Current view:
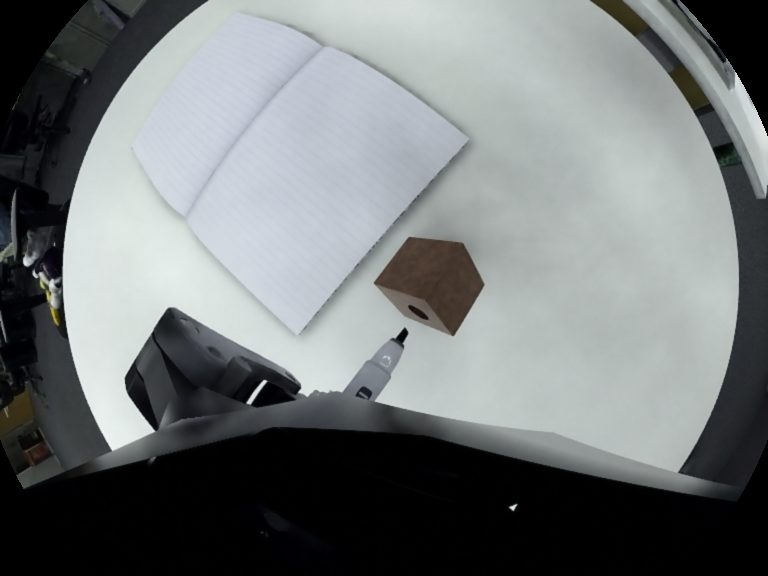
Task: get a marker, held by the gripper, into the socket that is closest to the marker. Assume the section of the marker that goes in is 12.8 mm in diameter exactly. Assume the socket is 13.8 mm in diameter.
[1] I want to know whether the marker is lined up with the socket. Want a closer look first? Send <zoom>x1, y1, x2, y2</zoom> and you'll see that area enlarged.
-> <zoom>340, 280, 470, 410</zoom>
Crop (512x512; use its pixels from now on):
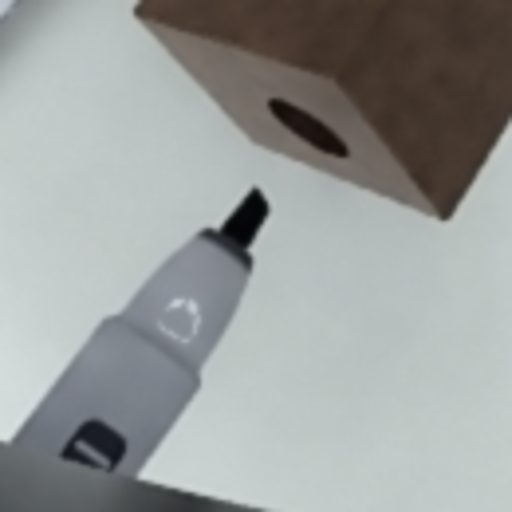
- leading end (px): (263, 196)
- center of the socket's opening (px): (308, 128)
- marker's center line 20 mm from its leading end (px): (182, 310)
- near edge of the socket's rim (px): (315, 117)
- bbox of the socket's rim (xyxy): [267, 99, 349, 157]
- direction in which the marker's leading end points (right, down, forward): [0.58, -0.74, 0.34]
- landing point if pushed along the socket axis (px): (306, 134)
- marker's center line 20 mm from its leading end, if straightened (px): (182, 311)
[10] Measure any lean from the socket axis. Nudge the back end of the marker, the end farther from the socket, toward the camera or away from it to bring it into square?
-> Away from it
